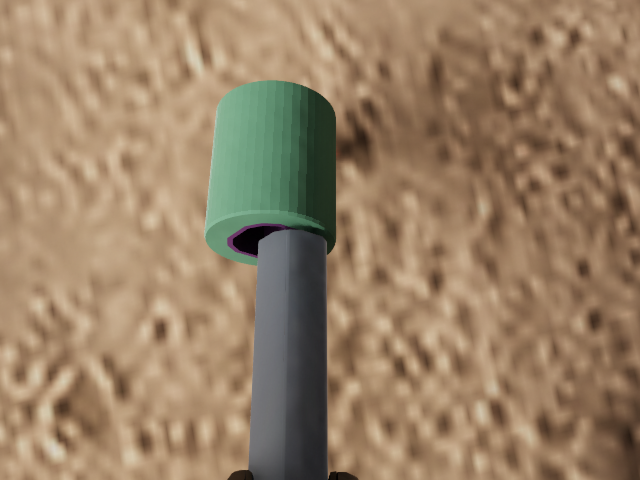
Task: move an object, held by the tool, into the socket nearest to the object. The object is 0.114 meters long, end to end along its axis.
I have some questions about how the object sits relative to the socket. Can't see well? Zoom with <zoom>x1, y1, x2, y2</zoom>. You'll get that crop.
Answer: <zoom>180, 130, 500, 450</zoom>
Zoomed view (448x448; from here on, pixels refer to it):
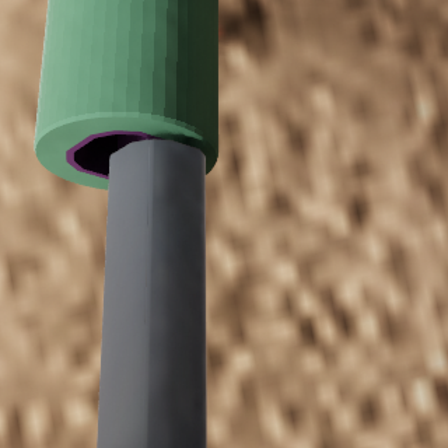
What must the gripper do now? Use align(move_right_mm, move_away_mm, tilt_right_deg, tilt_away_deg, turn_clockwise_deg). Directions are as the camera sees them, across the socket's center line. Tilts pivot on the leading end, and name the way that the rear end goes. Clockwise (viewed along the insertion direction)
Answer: align(-4.0, 2.9, -1, -1, 0)
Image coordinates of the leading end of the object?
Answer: (157, 159)
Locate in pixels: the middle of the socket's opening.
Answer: (126, 157)
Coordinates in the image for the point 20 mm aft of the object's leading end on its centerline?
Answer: (154, 312)
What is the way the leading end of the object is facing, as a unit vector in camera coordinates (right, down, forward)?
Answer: [0.00, -0.91, 0.41]
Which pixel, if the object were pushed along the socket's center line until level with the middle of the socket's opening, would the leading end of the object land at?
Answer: (157, 149)
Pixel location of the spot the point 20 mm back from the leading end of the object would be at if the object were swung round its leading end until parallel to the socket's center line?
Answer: (152, 311)
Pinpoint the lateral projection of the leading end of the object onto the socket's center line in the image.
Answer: (126, 167)
